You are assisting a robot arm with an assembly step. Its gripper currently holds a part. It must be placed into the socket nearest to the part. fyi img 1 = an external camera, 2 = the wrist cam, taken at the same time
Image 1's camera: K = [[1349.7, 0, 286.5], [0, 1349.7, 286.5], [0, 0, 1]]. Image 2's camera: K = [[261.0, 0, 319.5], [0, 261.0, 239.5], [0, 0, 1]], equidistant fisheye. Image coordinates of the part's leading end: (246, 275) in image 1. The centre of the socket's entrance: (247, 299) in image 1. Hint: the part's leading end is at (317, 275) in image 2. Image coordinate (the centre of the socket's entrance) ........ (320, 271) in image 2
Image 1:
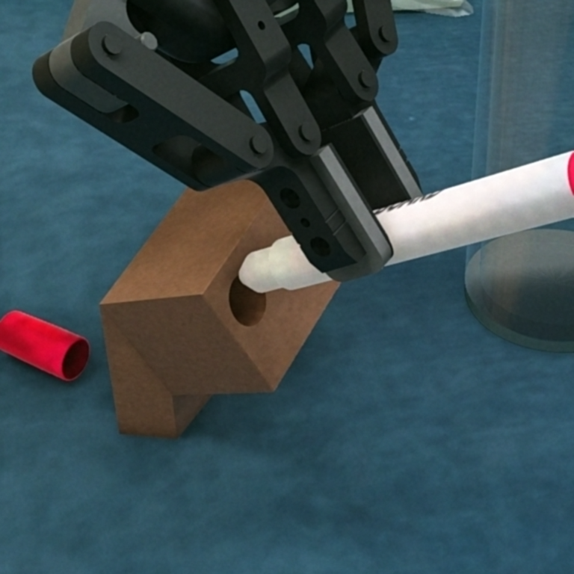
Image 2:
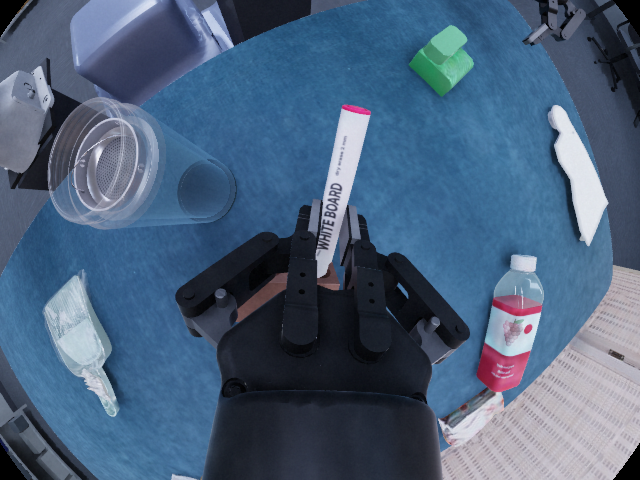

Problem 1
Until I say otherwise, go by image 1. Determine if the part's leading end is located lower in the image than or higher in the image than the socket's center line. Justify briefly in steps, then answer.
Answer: Leading end at (246, 275), socket at (247, 299)
Gap along the axis ≈ 1.2 mm
Pushed straight in, it lands at (243, 276)
Its miss has a component of 23.7 px toward the top of the picture
Scale that way ≈ 3.17 px/mm
Offset = 23.7 / 3.17 = 7.5 mm
Final answer: Higher

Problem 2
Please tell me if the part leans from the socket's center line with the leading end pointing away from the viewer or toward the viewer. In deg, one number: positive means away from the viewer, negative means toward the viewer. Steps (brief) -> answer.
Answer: If it were straight, the part would be seen about 46° from end-on
It's seen about 44° from end-on
Its tail end leans 46 - 44 = 2° toward the viewer, so its leading end points away from the viewer
Final answer: 2

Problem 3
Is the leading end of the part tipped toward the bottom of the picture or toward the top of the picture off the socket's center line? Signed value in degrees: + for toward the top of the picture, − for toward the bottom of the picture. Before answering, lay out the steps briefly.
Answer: Leading end at (246, 275)
50 mm back along its center line: (361, 242)
If it were straight, that would be at (369, 262)
The difference has a component of 19.9 px toward the top of the picture
At about 3.45 px/mm, that's 19.9 / 3.45 = 5.8 mm
Its tail end leans asin(5.8 / 50) = 7° that way, so its leading end points toward the bottom of the picture
Final answer: -7

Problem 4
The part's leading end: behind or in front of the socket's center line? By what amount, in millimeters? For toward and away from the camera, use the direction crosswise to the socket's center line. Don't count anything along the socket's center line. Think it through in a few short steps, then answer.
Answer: Image 1: leading end at (246, 275), socket at (247, 299)
Image 2: leading end at (317, 275), socket at (320, 271)
Let g be the gap along the axis, d the offset away from image 1's camera, and s the offset downward in image 1
s ≈ -7.5 mm
In image 1 it looks 0.1 mm out along the axis: 0.72 g + 0.69 d + 0.01 s = 0.1
In image 2 it looks -1.8 mm across the axis (right is positive): -0.93 d + 0.36 s = -1.8
Solving: g = 1.2 mm, d = -1.0 mm
Final answer: In front, 1.0 mm

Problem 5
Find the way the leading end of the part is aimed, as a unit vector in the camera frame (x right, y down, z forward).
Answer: [-0.69, 0.18, 0.70]

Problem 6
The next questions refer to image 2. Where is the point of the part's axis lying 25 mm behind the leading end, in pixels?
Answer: (322, 251)

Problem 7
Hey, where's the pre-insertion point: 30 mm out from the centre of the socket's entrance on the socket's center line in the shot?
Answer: (328, 240)

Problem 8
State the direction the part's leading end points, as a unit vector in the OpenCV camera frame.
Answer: [-0.17, 0.77, 0.61]

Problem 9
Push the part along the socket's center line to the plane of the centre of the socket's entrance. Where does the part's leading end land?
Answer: (317, 276)

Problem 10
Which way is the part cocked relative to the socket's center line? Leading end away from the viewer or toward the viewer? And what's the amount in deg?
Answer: Away, 7 degrees

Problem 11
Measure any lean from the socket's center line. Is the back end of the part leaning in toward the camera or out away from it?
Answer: toward
